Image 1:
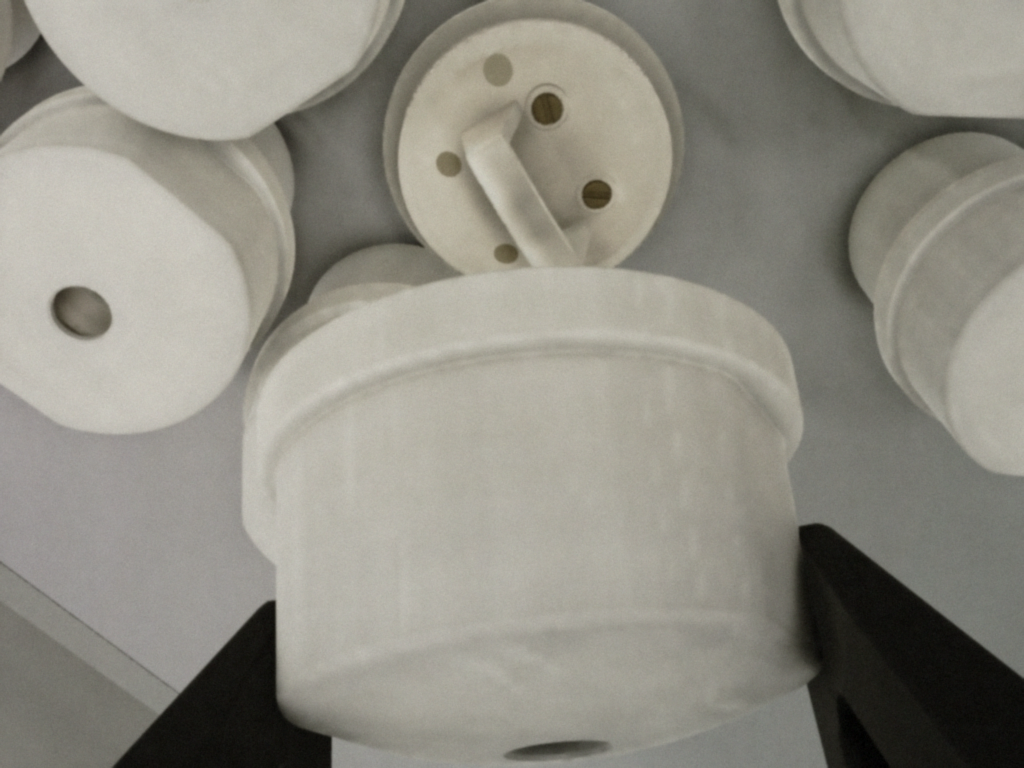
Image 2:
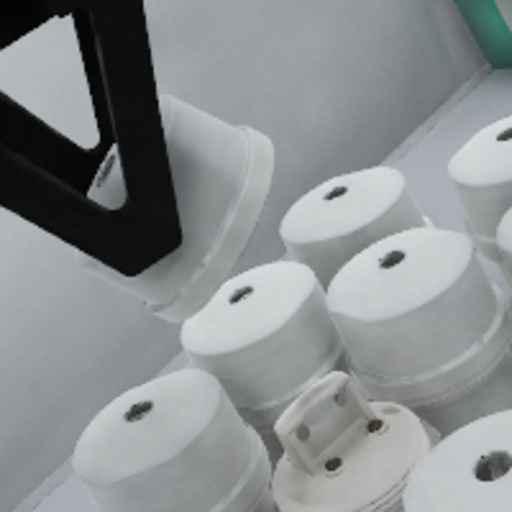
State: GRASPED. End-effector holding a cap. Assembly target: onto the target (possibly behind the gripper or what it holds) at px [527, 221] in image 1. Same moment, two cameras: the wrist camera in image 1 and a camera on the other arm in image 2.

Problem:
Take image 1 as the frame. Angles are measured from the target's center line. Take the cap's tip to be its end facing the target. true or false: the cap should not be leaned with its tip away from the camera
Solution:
false

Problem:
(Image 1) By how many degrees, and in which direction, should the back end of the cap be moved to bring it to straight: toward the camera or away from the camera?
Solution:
33°, toward the camera

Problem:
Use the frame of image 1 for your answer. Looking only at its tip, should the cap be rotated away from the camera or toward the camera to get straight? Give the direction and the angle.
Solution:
Away from the camera, 33°

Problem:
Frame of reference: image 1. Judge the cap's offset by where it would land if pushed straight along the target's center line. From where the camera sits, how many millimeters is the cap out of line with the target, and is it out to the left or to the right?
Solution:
2 mm, to the left
